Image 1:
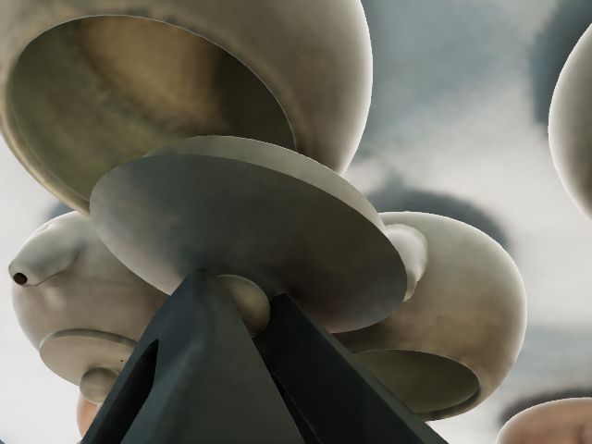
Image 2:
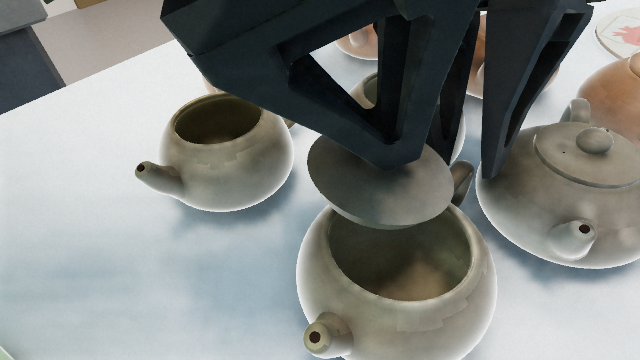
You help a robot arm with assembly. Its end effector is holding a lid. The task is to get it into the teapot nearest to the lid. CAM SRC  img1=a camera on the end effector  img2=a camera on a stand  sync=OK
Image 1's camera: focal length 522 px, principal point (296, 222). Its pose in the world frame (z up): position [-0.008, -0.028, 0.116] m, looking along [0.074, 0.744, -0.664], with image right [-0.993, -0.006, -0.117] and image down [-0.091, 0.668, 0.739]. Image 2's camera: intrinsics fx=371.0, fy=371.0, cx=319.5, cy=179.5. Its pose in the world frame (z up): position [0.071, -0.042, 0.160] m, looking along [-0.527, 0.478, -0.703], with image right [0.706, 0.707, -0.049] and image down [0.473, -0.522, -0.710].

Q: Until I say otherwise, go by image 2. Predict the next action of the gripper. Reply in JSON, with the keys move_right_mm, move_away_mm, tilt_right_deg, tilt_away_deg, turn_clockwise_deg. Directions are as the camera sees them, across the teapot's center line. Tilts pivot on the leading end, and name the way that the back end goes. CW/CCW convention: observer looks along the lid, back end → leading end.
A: {"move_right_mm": 11.0, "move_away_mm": -20.6, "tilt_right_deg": -9, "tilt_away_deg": -3, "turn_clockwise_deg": 0}
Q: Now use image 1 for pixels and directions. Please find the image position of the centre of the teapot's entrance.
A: (152, 149)
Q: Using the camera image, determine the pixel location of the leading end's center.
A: (257, 227)
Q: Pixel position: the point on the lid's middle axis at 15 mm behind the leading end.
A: (235, 296)
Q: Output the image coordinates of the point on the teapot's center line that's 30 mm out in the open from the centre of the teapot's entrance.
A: (92, 279)
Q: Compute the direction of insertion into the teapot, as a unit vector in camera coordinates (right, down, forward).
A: [0.12, -0.74, 0.66]
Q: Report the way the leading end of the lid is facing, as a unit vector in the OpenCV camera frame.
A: [0.22, -0.81, 0.55]
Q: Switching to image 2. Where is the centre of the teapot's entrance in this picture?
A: (398, 236)
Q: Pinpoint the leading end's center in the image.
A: (375, 182)
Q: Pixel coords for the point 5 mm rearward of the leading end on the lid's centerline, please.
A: (378, 173)
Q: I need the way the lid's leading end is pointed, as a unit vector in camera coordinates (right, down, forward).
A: [-0.12, 0.72, 0.69]
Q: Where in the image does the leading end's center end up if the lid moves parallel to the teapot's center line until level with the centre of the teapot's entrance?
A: (374, 193)
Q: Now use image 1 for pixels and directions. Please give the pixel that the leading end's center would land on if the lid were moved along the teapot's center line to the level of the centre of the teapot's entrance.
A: (263, 201)
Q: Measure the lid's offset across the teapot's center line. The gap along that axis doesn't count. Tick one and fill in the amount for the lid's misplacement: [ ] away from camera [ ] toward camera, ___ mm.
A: Away from camera, 4 mm
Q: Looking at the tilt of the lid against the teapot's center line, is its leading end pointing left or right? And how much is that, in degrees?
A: right, 3°
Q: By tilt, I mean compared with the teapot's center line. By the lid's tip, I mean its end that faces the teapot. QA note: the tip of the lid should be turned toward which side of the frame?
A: Left
